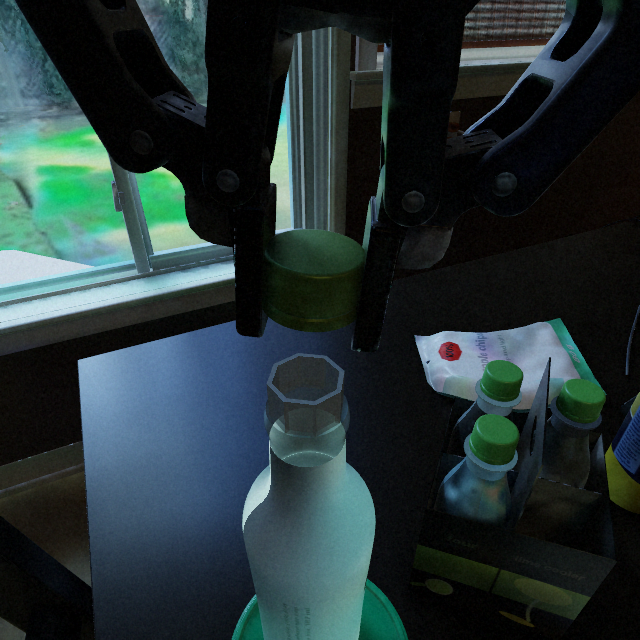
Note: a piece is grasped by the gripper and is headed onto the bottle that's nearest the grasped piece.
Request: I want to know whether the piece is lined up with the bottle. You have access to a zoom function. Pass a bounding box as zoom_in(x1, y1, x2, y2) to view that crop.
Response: zoom_in(190, 220, 410, 440)
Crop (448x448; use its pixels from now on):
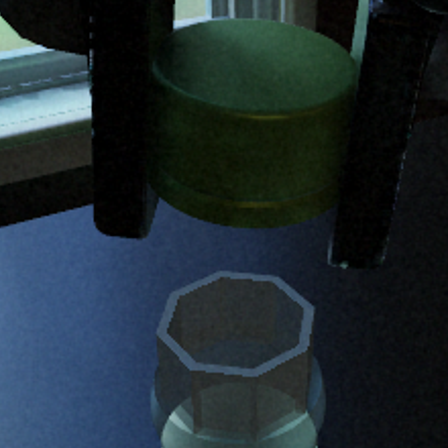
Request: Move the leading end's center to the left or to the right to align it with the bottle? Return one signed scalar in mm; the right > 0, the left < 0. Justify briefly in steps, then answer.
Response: Leading end at [246, 168], bottle at [236, 320]
Gap along the axis ≈ 19.3 mm
Pushed straight on, it lands at [247, 279]
Its miss has a component of 11.5 px to the right
Scale that way ≈ 7.03 px/mm
Offset = 11.5 / 7.03 = 1.6 mm
Answer: -1.6
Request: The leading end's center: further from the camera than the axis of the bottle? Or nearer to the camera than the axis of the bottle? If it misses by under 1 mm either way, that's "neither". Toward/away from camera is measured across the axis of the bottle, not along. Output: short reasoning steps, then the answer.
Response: Leading end at [246, 168], bottle at [236, 320]
Gap along the axis ≈ 19.3 mm
Pushed straight on, it lands at [247, 279]
Its miss has a component of 40.0 px further from the camera
Scale that way ≈ 4.58 px/mm
Offset = 40.0 / 4.58 = 8.7 mm
Answer: further
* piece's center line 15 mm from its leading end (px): [254, 67]
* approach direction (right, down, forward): [0.00, 0.82, 0.57]
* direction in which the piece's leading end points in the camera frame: [-0.08, 0.81, 0.57]
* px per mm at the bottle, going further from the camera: 4.8
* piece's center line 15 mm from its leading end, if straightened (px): [245, 67]
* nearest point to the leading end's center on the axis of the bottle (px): [234, 205]
